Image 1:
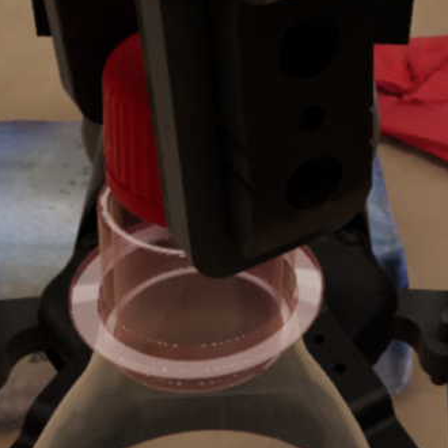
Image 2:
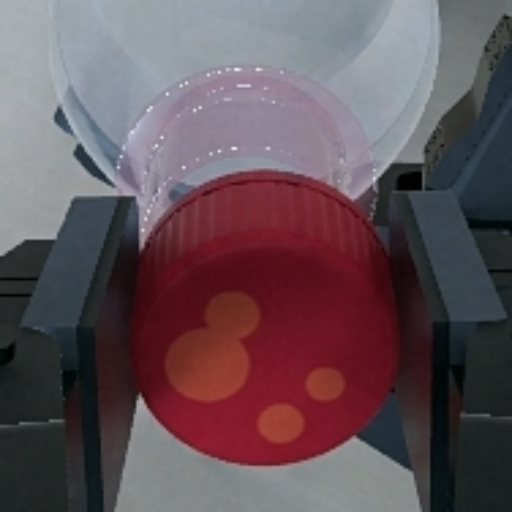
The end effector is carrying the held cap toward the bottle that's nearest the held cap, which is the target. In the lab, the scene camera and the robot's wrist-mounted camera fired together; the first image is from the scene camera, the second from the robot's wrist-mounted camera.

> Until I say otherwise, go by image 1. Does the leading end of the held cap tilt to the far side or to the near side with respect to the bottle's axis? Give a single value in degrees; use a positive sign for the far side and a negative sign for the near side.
1
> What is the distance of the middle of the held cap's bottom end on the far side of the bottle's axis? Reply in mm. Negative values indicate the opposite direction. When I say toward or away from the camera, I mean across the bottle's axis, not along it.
3.5
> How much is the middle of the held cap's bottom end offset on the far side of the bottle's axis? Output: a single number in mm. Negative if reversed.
3.5
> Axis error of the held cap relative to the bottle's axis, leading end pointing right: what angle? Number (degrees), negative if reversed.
-1
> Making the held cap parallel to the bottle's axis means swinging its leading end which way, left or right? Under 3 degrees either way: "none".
none
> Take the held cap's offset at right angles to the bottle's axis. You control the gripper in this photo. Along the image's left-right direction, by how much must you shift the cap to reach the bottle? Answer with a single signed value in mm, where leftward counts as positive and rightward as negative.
+3.2 mm
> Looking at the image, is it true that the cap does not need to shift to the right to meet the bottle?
Yes
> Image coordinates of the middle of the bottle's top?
(200,194)
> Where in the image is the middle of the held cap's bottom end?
(225,166)
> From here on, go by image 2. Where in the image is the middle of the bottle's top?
(246,244)
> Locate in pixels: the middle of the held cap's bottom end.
(263,284)
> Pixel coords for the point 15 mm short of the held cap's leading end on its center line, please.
(266,354)
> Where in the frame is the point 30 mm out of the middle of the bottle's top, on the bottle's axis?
(253,388)
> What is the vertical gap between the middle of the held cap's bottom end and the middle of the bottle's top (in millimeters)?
1.9 mm
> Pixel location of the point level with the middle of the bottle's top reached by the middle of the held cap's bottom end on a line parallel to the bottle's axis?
(263,276)
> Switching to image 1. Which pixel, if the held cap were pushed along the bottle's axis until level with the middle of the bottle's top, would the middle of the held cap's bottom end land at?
(225,178)
